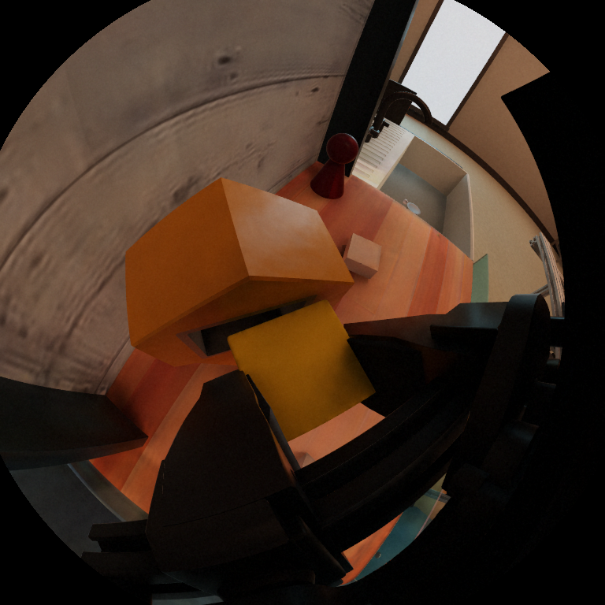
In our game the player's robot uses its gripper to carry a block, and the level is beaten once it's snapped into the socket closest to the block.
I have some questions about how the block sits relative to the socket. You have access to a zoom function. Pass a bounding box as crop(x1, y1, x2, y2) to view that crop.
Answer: crop(100, 220, 370, 490)
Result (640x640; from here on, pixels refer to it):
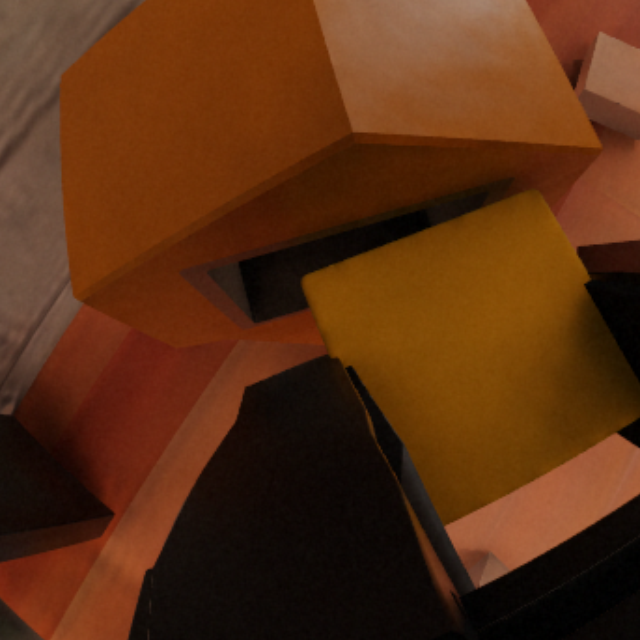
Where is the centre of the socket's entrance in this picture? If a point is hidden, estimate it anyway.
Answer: (351, 269)
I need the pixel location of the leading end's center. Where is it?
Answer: (416, 274)
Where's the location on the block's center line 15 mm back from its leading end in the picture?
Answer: (466, 375)
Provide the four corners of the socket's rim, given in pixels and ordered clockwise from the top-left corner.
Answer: (205, 271), (491, 189), (445, 266), (255, 323)
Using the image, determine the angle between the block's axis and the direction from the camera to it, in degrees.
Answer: 72
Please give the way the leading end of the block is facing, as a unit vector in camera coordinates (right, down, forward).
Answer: [-0.45, -0.81, 0.37]
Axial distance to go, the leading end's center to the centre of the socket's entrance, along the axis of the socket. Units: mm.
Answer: 4.3 mm
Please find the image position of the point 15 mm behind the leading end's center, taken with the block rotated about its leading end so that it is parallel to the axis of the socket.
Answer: (456, 381)
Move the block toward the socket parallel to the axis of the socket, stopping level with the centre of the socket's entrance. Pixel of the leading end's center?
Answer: (405, 245)
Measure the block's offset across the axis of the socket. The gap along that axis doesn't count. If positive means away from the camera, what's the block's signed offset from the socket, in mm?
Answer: -3.0 mm
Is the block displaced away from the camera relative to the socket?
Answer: No
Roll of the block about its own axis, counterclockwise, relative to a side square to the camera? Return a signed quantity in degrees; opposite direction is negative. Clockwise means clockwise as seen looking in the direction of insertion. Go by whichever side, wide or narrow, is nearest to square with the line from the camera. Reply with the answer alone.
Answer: -12
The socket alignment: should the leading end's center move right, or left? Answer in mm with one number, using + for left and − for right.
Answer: 8.1
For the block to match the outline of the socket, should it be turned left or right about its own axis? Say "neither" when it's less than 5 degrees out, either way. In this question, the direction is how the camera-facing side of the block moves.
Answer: neither
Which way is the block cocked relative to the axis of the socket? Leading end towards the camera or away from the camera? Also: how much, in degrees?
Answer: 6 degrees away
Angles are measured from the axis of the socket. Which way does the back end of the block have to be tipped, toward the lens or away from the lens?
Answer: Away from the lens
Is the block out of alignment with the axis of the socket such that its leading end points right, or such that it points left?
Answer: left
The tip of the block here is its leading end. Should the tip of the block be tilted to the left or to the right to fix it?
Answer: The tip should be tilted to the right.
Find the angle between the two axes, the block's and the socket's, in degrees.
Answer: 8
